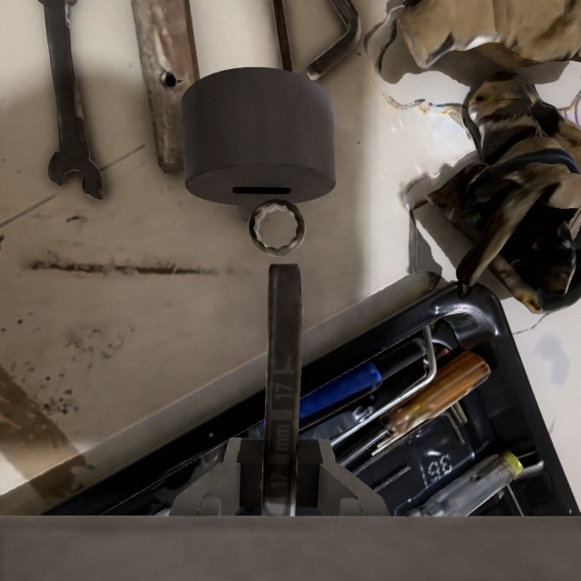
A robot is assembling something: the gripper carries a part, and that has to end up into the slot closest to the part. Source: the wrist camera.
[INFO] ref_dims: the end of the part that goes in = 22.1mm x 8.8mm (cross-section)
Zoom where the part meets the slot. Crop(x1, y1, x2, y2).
crop(130, 120, 420, 410)
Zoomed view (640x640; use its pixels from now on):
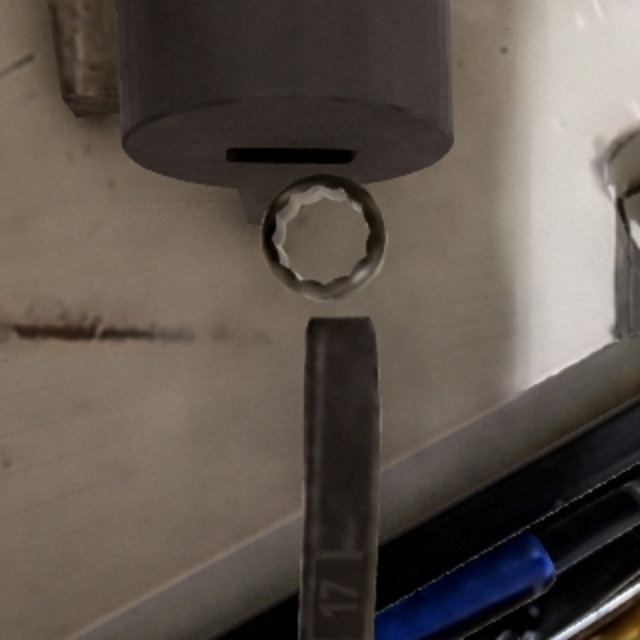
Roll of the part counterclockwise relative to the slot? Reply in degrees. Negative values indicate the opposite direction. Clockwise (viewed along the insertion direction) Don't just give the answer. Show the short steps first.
Across its leading end, its midline runs from x=295, y=176 to x=356, y=176
Matched to the slot, that would run from x=294, y=174 to x=356, y=178
So it's rolled about 16° counterclockwise
So: 16
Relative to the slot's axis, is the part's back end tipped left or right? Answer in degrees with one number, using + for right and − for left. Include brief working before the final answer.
Leading end at x=325, y=176
50 mm back along its center line: x=319, y=456
If it were straight, that would be at x=336, y=455
The difference has a component of 17.1 px left
At about 5.51 px/mm, that's 17.1 / 5.51 = 3.1 mm
Its back end leans asin(3.1 / 50) = 4° that way, so its leading end points right
So: -4
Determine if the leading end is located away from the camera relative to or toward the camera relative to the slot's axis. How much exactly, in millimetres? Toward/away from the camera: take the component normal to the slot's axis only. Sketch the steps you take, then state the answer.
Leading end at x=325, y=176, slot at x=291, y=156
Gap along the axis ≈ 4.8 mm
Pushed straight in, it lands at x=324, y=148
Its miss has a component of 6.8 px toward the camera
Scale that way ≈ 1.52 px/mm
Offset = 6.8 / 1.52 = 4.5 mm
So: 4.5 mm toward
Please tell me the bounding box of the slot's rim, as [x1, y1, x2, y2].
[225, 147, 360, 164]
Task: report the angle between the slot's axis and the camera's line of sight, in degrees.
75
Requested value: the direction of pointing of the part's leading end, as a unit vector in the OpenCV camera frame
[0.03, -1.00, -0.05]
